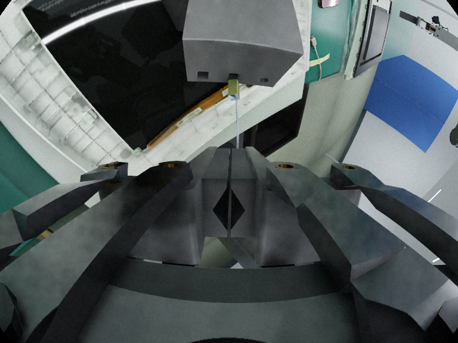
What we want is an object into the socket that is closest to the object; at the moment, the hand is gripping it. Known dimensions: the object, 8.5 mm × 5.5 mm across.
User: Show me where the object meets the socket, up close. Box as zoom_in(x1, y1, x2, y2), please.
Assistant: zoom_in(190, 50, 290, 150)
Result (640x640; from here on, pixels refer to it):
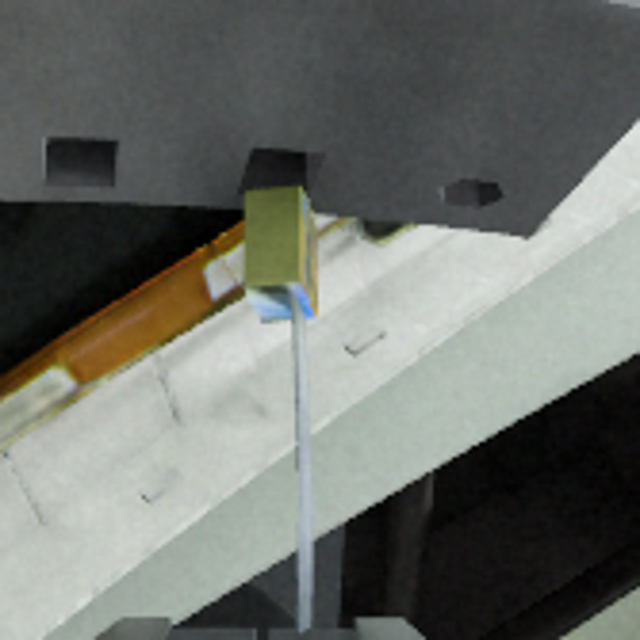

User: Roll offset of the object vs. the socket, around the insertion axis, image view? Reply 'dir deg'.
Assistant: ccw 22

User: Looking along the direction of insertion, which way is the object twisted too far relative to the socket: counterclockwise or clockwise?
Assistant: counterclockwise

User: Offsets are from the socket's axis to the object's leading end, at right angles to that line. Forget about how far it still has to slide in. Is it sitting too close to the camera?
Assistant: No

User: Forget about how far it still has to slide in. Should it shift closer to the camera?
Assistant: Yes

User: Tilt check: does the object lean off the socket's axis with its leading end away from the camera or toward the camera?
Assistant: Away

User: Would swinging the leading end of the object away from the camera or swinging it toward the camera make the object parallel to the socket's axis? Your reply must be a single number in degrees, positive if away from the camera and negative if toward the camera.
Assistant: -5

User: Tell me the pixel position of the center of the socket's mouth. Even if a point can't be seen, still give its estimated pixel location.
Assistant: (280, 174)

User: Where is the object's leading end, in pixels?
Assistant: (282, 205)

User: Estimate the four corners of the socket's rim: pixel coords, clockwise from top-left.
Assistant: (252, 147), (327, 153), (306, 199), (237, 193)

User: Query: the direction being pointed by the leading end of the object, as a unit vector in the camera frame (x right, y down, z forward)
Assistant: [0.01, -1.00, 0.08]

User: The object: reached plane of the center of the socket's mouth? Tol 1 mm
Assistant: Yes

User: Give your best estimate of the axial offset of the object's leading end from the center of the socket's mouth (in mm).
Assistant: 0.6 mm

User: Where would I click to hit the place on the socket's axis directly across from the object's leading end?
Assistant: (280, 179)

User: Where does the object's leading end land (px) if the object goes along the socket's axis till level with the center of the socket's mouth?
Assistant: (282, 200)
